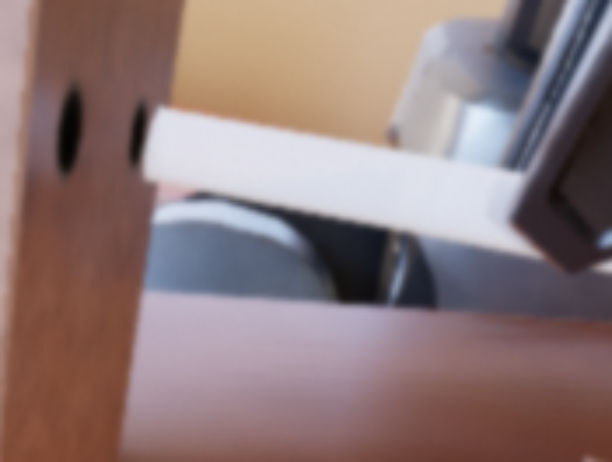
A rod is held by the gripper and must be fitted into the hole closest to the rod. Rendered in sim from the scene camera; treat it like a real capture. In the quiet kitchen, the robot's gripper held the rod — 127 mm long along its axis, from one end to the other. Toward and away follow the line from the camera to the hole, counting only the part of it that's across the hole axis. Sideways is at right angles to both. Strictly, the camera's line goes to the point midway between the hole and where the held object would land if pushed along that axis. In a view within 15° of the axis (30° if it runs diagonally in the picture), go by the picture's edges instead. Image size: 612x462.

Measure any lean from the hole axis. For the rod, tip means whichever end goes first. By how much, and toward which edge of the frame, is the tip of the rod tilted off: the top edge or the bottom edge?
4° toward the top edge
